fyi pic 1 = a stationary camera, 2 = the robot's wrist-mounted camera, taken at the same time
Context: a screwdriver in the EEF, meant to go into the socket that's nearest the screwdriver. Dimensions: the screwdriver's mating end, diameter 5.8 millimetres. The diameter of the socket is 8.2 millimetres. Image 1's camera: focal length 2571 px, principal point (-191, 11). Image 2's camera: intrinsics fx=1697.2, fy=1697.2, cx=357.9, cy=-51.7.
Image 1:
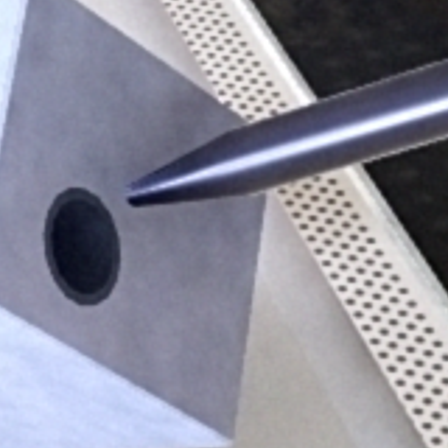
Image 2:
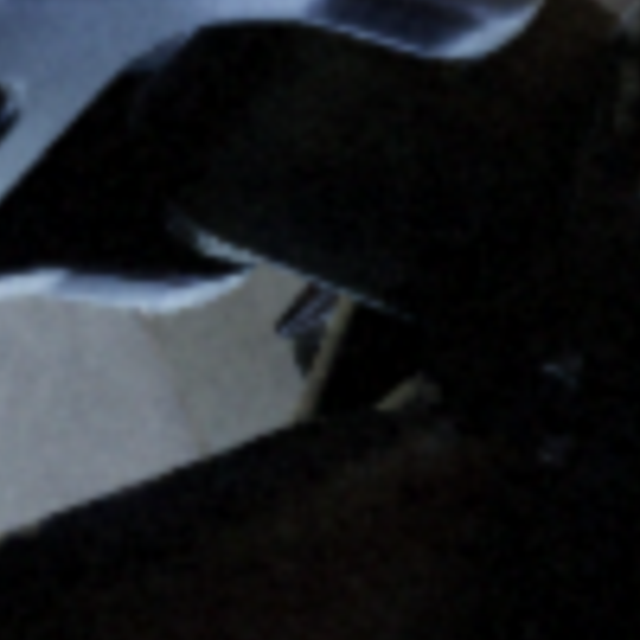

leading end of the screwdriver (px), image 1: (132, 196)
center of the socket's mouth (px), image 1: (82, 246)
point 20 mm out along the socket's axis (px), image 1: (275, 217)
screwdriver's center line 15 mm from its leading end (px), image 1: (271, 153)
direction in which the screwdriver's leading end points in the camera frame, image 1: [-0.69, 0.29, 0.66]
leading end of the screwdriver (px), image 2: (284, 330)
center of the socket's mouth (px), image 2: (333, 367)
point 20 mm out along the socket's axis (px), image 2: (478, 247)
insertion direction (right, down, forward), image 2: [-0.66, 0.63, 0.41]
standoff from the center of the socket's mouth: 1.4 mm
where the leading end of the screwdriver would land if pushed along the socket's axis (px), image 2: (274, 338)
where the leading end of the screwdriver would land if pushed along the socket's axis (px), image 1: (119, 198)
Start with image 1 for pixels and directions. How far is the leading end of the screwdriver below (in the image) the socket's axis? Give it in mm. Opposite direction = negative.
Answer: -3.6
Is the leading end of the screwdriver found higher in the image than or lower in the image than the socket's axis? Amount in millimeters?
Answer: 3.6 mm higher
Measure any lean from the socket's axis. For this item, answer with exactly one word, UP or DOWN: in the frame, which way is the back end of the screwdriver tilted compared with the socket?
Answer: UP
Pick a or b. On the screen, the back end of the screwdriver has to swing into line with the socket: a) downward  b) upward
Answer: a
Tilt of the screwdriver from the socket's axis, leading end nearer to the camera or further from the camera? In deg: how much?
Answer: 1° nearer
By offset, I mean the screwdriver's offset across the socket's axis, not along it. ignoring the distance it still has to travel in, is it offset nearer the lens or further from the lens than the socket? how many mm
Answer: further from the lens, 6.2 mm
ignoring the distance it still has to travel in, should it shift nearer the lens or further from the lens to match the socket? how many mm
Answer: nearer the lens, 6.2 mm
